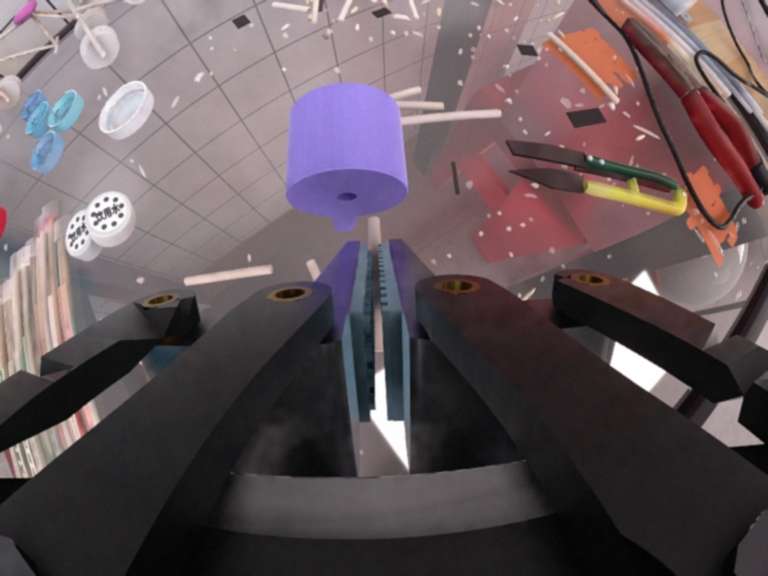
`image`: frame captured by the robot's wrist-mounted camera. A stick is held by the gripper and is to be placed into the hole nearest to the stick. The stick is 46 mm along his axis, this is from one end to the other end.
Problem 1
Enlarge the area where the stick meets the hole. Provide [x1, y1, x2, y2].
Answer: [270, 160, 430, 320]
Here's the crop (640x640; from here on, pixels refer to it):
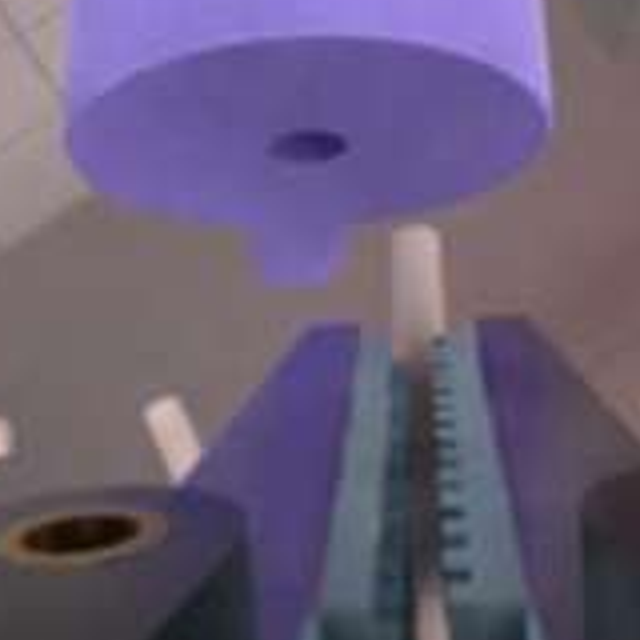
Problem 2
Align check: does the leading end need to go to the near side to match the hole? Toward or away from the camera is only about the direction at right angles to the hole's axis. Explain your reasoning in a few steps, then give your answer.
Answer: Leading end at [414, 230], hole at [308, 147]
Gap along the axis ≈ 7.3 mm
Pushed straight in, it lands at [410, 154]
Its miss has a component of 12.5 px to the far side
Scale that way ≈ 4.42 px/mm
Offset = 12.5 / 4.42 = 2.8 mm
Answer: yes
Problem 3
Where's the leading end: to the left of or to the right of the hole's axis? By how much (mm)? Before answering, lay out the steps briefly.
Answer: Leading end at [414, 230], hole at [308, 147]
Gap along the axis ≈ 7.3 mm
Pushed straight in, it lands at [410, 154]
Its miss has a component of 101.7 px right
Scale that way ≈ 11.39 px/mm
Offset = 101.7 / 11.39 = 8.9 mm
Answer: right, 8.9 mm
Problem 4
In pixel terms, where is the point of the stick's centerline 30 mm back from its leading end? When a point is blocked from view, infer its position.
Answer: [430, 572]
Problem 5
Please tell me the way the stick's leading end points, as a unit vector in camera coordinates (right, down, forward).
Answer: [-0.05, -0.99, 0.16]
